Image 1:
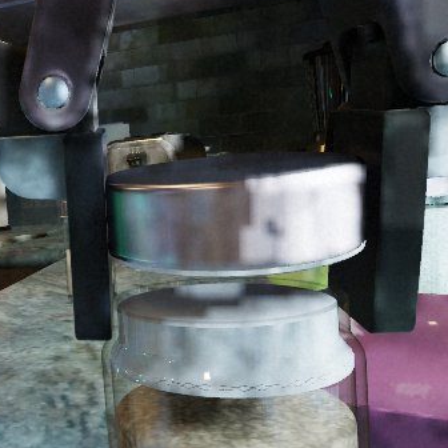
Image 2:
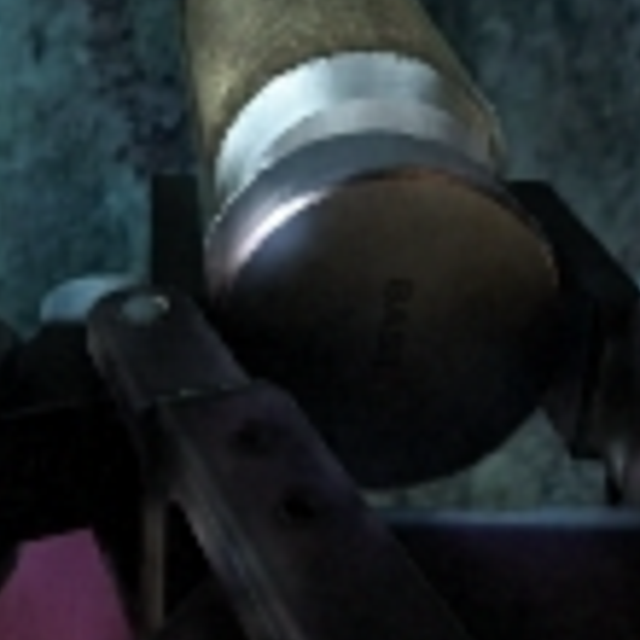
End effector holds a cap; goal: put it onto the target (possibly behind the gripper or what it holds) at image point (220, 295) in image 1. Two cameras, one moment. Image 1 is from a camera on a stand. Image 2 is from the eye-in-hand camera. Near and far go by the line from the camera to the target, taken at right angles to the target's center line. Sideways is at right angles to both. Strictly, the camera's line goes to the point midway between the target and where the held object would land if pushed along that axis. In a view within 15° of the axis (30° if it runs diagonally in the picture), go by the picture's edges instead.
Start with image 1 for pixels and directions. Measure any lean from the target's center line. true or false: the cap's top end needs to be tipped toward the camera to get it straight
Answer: false
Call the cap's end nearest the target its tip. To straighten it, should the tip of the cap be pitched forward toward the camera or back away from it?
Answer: The tip should be pitched forward toward the camera.
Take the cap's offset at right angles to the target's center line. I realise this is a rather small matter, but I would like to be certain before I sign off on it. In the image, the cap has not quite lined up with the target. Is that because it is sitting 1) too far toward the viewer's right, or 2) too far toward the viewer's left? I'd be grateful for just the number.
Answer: 1
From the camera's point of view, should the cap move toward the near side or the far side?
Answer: Toward the near side.
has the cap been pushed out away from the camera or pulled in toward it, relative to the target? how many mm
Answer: pushed out away from the camera, 5.2 mm
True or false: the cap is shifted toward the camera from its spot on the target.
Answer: False
